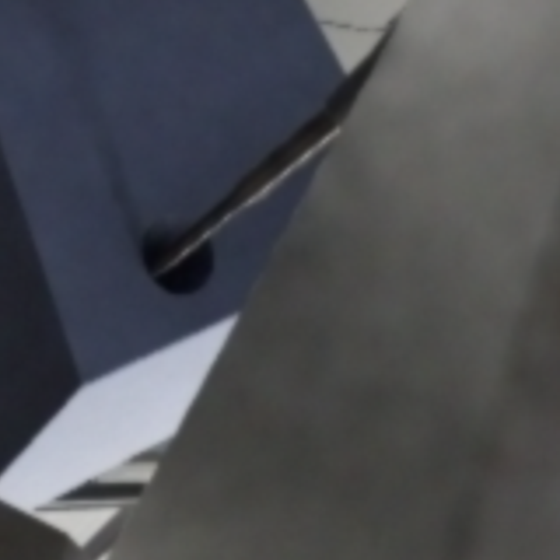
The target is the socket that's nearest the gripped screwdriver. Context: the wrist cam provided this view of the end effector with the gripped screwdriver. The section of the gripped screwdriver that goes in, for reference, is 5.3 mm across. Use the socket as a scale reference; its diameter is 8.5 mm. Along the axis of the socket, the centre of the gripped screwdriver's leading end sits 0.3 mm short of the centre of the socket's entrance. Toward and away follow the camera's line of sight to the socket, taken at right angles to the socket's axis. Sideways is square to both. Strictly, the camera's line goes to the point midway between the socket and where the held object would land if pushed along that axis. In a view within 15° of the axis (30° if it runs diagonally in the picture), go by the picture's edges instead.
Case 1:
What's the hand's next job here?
Swing the gripped screwdriver's back end 6.6 deg left and 10.7 deg to the near side, pivoting on its leading end. Move the gripped screwdriver 4.0 mm to the far side. Then guide it straight in.
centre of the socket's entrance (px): (178, 253)
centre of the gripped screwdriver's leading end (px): (151, 272)
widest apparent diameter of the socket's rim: 84 px
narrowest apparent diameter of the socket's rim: 70 px
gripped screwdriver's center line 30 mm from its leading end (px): (340, 113)
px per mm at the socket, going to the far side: 8.4
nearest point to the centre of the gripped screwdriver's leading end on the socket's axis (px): (179, 252)
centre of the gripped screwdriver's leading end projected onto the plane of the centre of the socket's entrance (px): (150, 273)
